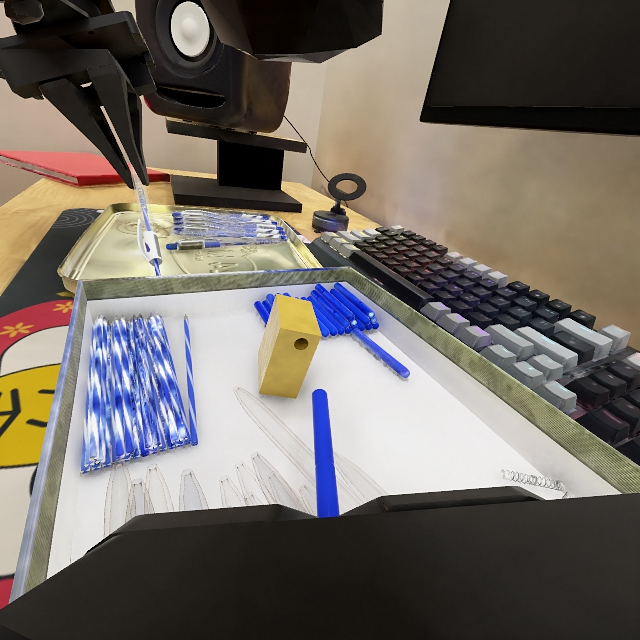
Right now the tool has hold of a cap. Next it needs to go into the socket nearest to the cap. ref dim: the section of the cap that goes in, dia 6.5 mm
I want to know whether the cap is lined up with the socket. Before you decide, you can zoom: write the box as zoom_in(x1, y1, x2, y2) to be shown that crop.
zoom_in(240, 320, 380, 460)
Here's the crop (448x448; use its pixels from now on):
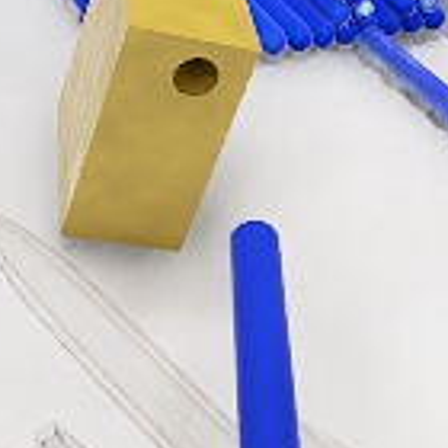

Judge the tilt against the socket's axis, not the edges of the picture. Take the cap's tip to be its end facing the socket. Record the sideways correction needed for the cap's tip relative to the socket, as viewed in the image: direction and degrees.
Left, 7°

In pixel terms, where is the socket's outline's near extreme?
(191,58)

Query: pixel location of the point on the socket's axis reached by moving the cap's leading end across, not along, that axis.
(228,229)

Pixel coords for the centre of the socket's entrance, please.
(196,77)

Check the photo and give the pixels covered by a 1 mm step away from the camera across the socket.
5.2

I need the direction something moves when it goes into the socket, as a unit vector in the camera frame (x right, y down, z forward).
[-0.17, -0.51, 0.84]

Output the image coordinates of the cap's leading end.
(254,237)

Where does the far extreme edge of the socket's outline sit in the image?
(200,95)

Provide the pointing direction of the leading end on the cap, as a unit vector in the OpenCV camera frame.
[-0.05, -0.51, 0.86]

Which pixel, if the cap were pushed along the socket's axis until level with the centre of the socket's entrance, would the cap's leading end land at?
(217,84)

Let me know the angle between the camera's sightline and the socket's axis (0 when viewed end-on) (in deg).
36°

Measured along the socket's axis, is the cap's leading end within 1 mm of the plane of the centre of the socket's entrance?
No

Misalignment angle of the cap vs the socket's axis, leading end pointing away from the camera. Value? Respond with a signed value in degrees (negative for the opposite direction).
1

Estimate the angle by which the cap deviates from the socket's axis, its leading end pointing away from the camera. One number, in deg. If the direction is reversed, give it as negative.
1

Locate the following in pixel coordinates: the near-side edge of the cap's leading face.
(250,218)

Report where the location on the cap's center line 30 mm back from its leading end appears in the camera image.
(269,436)

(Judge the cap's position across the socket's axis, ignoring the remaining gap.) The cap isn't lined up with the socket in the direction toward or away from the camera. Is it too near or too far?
Too far

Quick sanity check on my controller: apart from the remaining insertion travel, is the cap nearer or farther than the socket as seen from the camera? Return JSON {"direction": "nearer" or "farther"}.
{"direction": "farther"}

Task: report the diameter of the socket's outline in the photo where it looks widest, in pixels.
47 px

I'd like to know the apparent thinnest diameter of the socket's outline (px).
38 px
